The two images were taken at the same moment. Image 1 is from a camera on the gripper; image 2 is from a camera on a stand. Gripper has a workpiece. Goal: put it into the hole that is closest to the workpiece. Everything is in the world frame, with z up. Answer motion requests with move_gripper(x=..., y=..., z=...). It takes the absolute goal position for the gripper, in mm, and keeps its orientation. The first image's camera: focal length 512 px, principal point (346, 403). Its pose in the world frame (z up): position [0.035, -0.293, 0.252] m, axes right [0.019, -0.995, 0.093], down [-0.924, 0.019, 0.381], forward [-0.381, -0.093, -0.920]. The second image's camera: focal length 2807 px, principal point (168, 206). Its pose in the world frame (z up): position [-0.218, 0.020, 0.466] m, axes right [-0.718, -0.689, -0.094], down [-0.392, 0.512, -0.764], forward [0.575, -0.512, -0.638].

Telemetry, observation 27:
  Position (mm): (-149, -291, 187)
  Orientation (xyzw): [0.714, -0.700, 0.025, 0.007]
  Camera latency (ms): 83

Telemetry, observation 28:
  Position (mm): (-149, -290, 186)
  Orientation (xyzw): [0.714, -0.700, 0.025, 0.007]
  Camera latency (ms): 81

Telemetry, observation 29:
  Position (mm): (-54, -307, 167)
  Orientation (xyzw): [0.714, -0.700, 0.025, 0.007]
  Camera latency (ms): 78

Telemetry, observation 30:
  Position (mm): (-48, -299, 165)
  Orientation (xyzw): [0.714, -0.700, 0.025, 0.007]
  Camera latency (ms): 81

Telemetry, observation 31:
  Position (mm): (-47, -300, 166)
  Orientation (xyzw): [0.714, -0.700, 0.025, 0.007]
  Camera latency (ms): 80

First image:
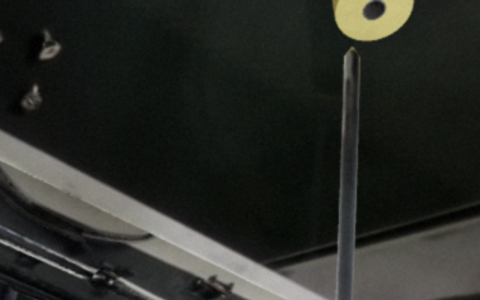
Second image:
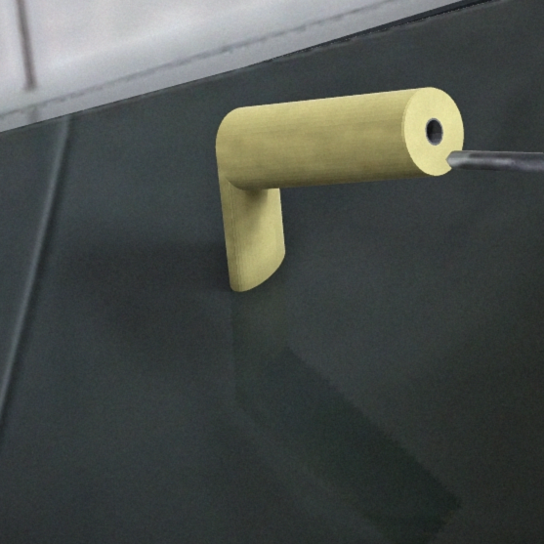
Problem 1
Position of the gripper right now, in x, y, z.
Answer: (-47, -300, 166)
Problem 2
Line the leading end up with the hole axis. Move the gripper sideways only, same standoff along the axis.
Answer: move_gripper(x=-45, y=-305, z=169)
